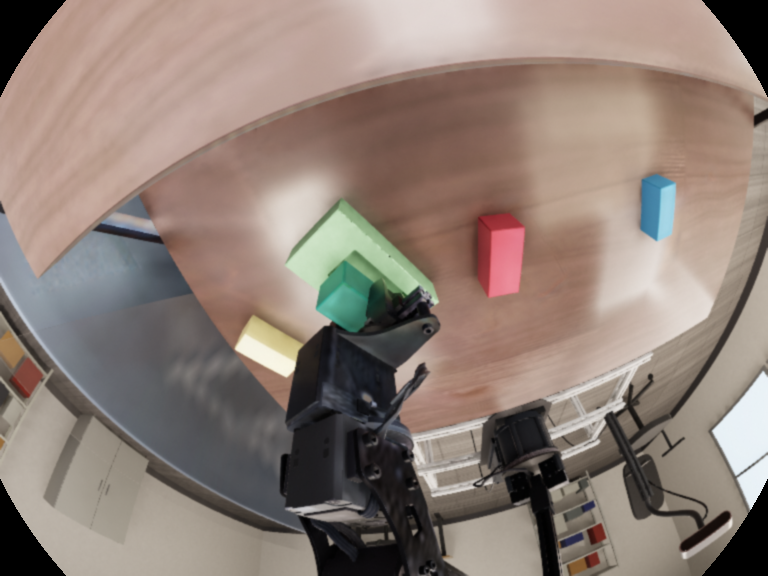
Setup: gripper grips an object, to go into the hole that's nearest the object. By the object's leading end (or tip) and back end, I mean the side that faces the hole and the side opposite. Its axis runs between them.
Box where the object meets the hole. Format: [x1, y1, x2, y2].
[290, 200, 470, 380]
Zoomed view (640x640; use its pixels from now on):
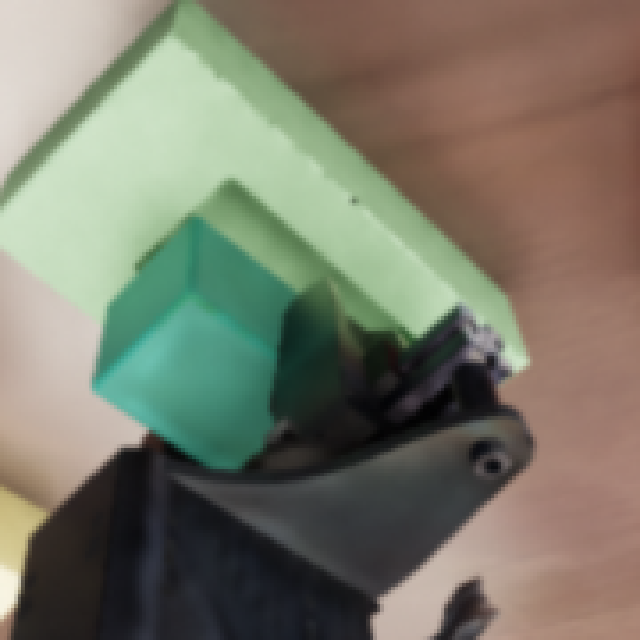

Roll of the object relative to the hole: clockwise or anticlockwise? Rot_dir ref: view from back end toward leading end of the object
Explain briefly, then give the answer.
Across its leading end, its midline runs from [148, 259] to [364, 417]
Matched to the hole, that would run from [152, 255] to [360, 420]
So it's rolled about 2° anticlockwise
So: Anticlockwise

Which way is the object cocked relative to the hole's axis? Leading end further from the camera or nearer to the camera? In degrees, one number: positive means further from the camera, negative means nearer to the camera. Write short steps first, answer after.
If it were straight, the object would be seen about 36° from end-on
It's seen about 35° from end-on
Its back end leans 36 - 35 = 1° nearer to the camera, so its leading end points further from the camera
So: +1
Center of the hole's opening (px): [286, 312]
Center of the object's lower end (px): [262, 343]
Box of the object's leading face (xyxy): [104, 210, 411, 455]
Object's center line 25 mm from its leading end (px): [264, 418]
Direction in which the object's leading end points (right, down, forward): [-0.07, -0.55, 0.83]
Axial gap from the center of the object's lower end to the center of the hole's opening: 7.5 mm
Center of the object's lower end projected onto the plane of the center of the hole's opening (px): [262, 322]
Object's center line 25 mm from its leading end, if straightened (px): [261, 420]
